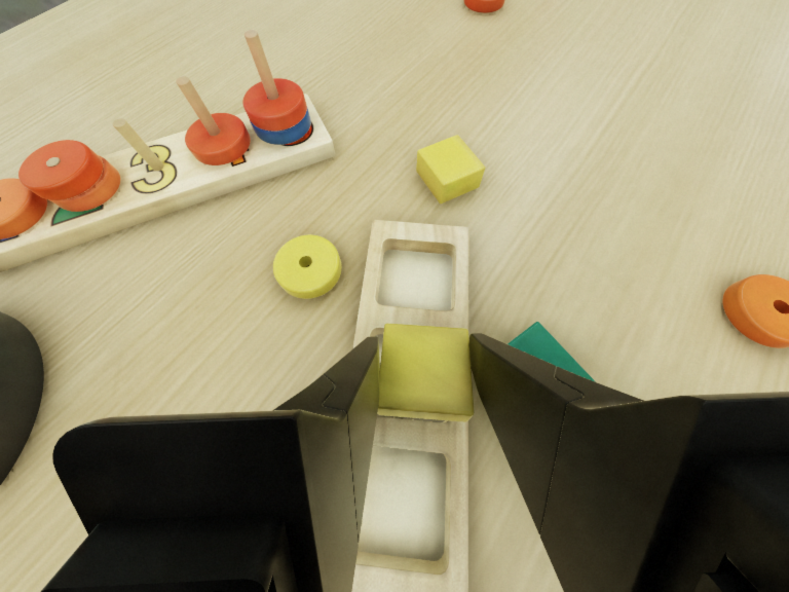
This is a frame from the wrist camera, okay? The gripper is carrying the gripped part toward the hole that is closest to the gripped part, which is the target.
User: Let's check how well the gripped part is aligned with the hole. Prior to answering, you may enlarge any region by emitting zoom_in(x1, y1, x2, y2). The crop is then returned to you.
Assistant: zoom_in(300, 270, 520, 490)
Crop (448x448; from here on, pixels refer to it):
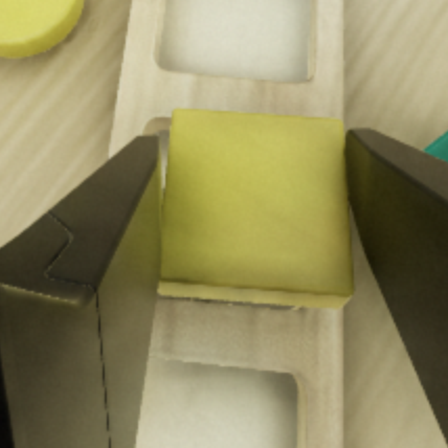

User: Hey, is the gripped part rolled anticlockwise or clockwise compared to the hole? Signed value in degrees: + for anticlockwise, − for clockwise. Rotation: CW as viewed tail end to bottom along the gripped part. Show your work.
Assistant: Across its bottom, its midline runs from (165, 207) to (337, 220)
Matched to the hole, that would run from (166, 205) to (337, 222)
So it's rolled about 2° anticlockwise
Answer: 2

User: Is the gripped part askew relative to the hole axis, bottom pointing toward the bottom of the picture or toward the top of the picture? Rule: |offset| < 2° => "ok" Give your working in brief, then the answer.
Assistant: Bottom at (251, 213)
10 mm back along its center line: (256, 193)
If it were straight, that would be at (255, 204)
The difference has a component of 11.3 px toward the top of the picture
At about 5.93 px/mm, that's 11.3 / 5.93 = 1.9 mm
Its tail end leans asin(1.9 / 10) = 11° that way, so its bottom points toward the bottom of the picture
Answer: Down

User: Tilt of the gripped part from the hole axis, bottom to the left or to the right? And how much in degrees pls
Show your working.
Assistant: Bottom at (251, 213)
10 mm back along its center line: (256, 193)
If it were straight, that would be at (255, 204)
The difference has a component of 1.3 px to the right
At about 5.86 px/mm, that's 1.3 / 5.86 = 0.2 mm
Its tail end leans asin(0.2 / 10) = 1° that way, so its bottom points to the left
Answer: 1° left

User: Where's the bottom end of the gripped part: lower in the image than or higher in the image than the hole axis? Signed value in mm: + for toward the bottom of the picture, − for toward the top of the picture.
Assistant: 4.7

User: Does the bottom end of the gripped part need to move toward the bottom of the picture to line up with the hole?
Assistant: No

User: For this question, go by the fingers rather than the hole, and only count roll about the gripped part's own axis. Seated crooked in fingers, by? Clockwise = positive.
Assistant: +6°
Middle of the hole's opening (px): (221, 207)
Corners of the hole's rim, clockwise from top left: (144, 114), (314, 130), (309, 314), (119, 292)
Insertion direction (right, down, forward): [0.02, 0.39, 0.92]
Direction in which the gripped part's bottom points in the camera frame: [-0.01, 0.56, 0.83]

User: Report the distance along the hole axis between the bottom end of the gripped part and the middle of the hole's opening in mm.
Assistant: Hard to tell from nearly end-on: about 15 to 31 mm. A side view would settle it.
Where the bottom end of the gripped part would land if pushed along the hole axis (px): (243, 229)
